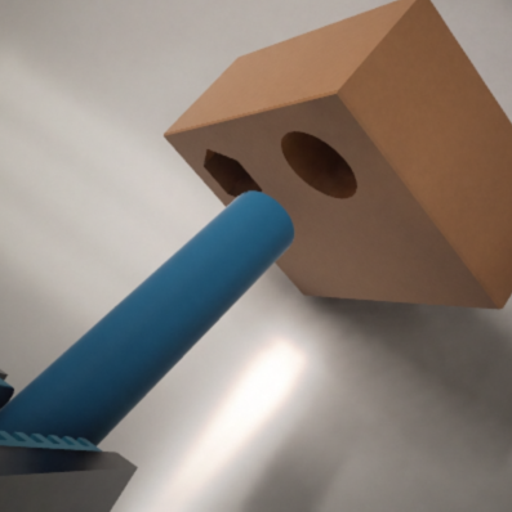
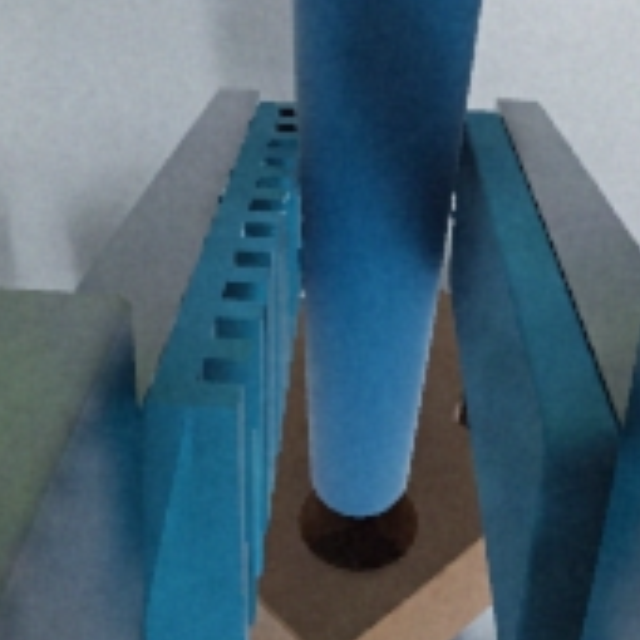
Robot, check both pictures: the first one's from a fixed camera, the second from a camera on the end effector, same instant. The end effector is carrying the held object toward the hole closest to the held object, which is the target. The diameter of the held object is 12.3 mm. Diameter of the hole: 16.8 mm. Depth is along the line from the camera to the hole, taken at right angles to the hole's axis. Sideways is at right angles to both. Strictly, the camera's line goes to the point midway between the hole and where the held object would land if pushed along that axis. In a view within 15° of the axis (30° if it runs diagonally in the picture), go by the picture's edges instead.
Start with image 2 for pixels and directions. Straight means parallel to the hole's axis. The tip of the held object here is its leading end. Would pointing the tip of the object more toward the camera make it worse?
No
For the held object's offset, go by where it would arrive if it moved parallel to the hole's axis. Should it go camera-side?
No.
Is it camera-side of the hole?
Yes.
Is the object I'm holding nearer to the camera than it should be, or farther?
It's nearer than it should be.
